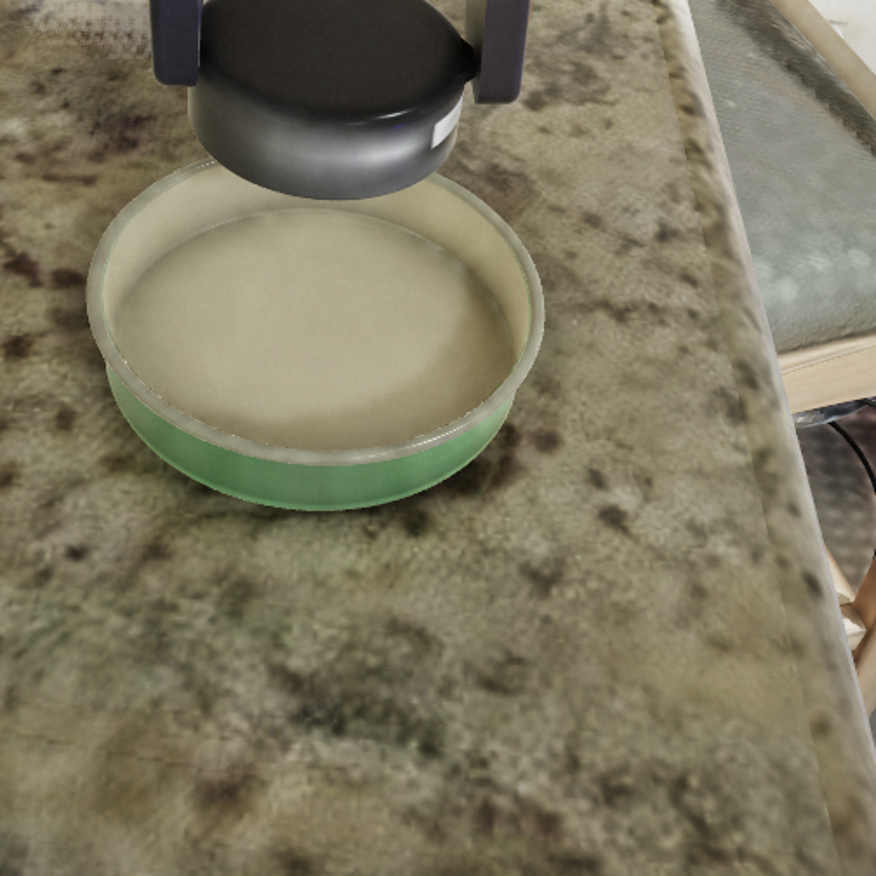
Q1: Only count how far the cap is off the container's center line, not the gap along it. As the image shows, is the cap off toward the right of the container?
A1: No
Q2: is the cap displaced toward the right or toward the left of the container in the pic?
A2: toward the left
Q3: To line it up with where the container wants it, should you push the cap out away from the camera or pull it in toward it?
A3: Pull in
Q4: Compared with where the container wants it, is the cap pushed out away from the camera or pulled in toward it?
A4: Pushed out
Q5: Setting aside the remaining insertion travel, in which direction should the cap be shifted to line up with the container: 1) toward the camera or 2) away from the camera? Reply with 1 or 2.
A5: 1
